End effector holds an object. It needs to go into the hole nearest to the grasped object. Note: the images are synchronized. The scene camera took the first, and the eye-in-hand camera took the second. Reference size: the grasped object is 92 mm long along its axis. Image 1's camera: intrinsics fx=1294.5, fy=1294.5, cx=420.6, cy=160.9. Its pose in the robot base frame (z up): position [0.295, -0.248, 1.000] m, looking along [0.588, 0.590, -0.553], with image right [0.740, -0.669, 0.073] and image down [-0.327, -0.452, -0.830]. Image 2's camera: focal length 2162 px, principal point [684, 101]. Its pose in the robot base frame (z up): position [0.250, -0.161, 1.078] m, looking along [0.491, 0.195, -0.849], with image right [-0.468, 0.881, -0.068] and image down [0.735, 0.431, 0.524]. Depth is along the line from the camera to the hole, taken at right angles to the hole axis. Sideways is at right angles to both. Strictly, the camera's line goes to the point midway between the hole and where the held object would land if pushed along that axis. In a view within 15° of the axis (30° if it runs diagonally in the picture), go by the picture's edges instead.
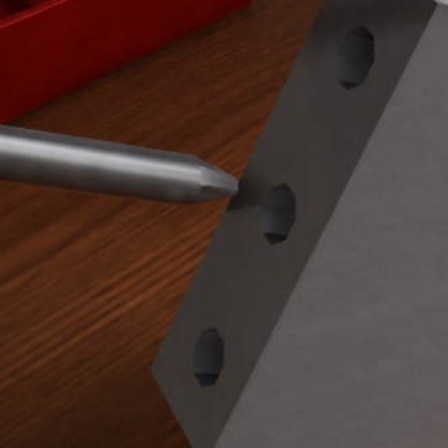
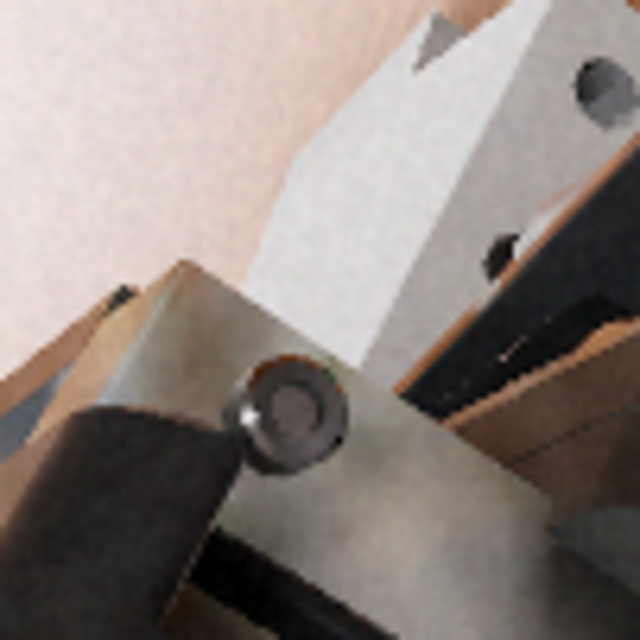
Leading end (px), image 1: [234, 187]
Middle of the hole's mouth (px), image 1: [278, 213]
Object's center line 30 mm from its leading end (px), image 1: [31, 158]
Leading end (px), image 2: [522, 255]
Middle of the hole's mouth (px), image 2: [519, 273]
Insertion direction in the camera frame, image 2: [-0.56, 0.33, 0.76]
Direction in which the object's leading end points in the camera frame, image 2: [-0.56, 0.36, 0.75]
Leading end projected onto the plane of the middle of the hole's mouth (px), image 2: [463, 288]
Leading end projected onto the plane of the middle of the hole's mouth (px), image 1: [308, 200]
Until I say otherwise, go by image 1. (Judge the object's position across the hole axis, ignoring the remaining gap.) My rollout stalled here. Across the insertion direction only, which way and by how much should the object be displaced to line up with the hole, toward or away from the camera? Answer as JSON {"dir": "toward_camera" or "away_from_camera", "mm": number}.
{"dir": "away_from_camera", "mm": 7}
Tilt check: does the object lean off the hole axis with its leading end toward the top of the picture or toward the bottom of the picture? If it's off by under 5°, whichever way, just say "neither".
neither
